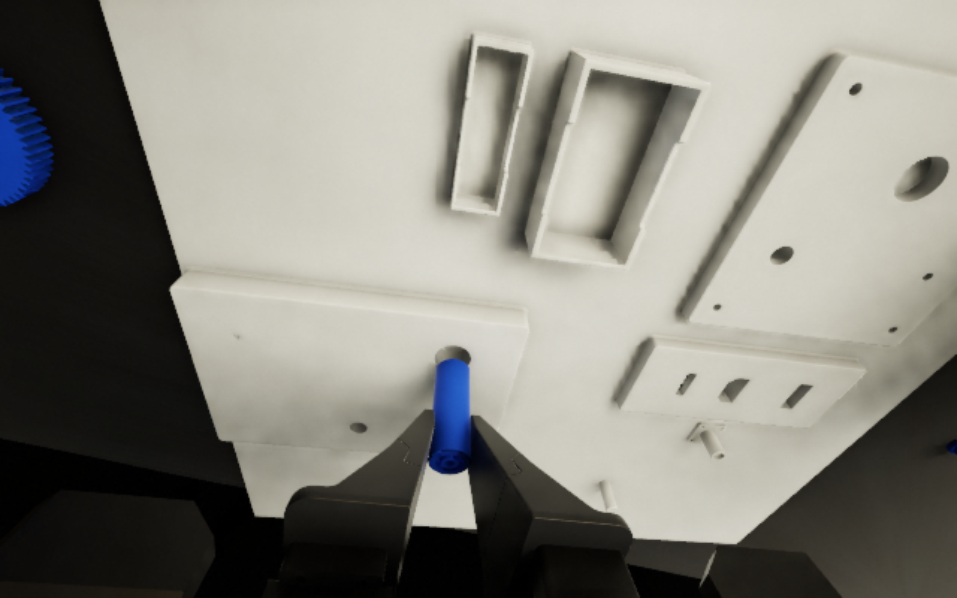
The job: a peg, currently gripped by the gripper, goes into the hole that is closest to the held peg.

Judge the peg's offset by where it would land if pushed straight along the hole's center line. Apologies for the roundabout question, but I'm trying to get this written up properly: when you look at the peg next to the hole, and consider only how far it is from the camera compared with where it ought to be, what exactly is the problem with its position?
It's too far from the camera
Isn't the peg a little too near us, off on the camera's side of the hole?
No
